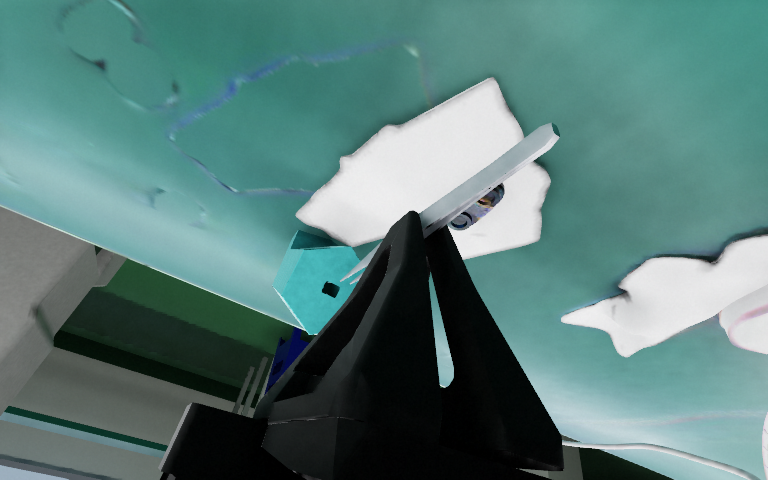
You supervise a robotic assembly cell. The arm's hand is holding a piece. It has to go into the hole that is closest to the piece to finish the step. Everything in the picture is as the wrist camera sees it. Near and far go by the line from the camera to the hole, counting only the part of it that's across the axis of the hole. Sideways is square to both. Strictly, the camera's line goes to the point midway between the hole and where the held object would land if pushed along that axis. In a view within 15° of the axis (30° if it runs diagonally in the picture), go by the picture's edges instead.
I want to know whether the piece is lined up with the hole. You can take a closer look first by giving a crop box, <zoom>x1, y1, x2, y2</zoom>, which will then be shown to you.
<zoom>300, 210, 400, 310</zoom>
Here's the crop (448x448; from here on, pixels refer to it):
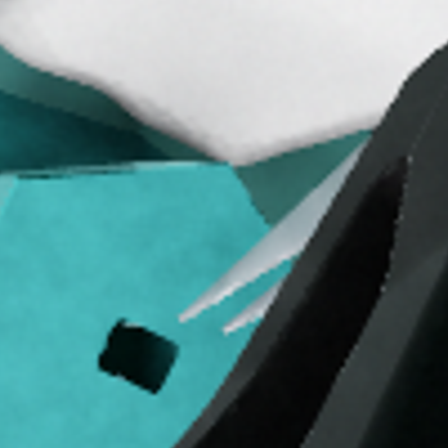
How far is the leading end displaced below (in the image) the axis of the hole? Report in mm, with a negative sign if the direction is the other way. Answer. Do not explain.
-5.6
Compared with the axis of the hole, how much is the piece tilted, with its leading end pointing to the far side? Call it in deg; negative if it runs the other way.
-3
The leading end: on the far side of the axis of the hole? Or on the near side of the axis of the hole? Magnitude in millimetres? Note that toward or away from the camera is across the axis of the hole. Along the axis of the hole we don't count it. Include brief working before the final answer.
Leading end at (203, 324), hole at (138, 356)
Gap along the axis ≈ 2.9 mm
Pushed straight in, it lands at (195, 322)
Its miss has a component of 40.9 px to the far side
Scale that way ≈ 8.9 px/mm
Offset = 40.9 / 8.9 = 4.6 mm
So: 4.6 mm to the far side
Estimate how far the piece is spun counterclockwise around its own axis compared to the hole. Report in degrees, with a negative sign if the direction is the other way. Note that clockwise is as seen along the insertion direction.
10
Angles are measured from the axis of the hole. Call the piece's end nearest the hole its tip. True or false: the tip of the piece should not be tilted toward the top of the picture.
False
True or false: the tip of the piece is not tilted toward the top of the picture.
True
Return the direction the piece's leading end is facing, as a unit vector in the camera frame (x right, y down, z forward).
[-0.53, 0.41, 0.74]
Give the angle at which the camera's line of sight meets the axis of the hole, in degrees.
15
